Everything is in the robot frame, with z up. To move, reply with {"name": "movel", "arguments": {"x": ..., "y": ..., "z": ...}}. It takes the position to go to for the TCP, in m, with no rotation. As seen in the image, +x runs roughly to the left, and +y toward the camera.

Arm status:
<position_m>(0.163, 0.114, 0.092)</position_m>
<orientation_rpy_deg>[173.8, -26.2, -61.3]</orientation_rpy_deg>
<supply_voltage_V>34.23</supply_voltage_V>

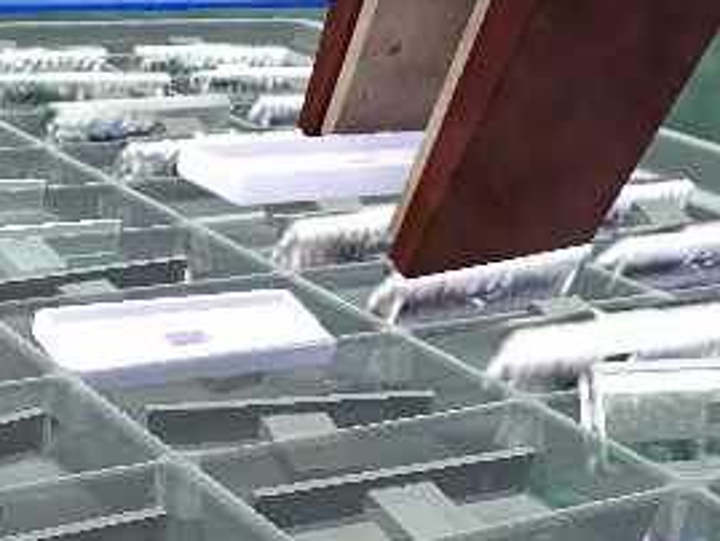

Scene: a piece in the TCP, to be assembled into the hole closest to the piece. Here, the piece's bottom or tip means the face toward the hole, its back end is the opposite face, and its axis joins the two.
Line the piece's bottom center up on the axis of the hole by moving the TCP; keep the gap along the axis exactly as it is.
{"name": "movel", "arguments": {"x": 0.167, "y": 0.116, "z": 0.092}}
